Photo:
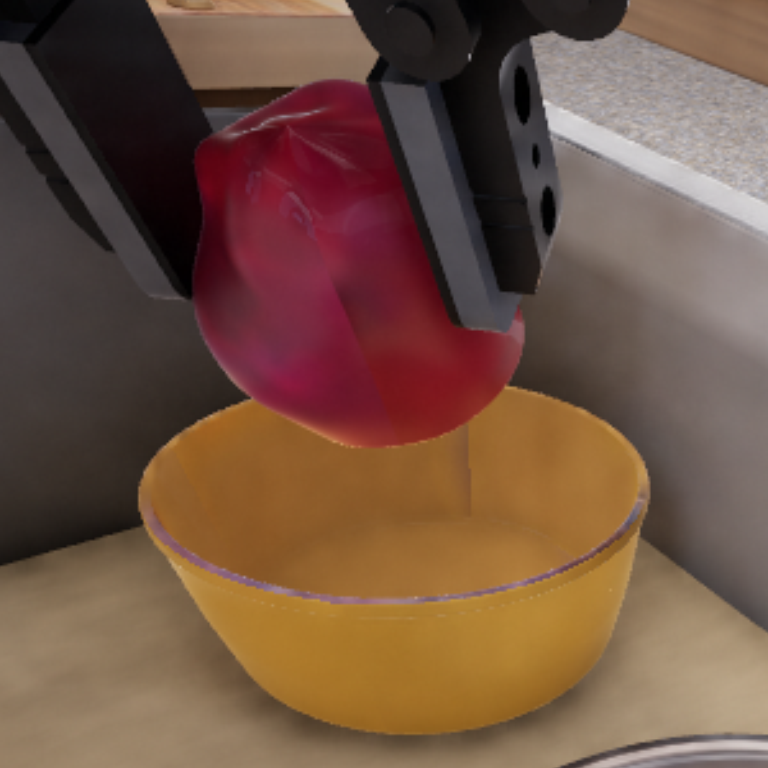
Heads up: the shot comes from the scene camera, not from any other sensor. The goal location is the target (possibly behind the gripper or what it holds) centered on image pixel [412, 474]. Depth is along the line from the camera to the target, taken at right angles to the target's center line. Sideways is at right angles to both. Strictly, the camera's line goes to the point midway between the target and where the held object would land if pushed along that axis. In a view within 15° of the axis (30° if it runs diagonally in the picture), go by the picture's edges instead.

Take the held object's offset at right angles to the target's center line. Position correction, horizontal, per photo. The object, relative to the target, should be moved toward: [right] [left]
Right
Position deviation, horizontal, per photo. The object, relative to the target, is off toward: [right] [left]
Left
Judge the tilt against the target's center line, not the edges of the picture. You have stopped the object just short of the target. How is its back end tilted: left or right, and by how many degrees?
Left, 9°
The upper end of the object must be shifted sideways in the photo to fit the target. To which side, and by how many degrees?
Right, 9°
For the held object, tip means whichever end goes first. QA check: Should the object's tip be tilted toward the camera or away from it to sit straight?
The tip should be tilted 31° toward the camera.
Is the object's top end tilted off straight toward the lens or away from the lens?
Toward the lens, 31 degrees.
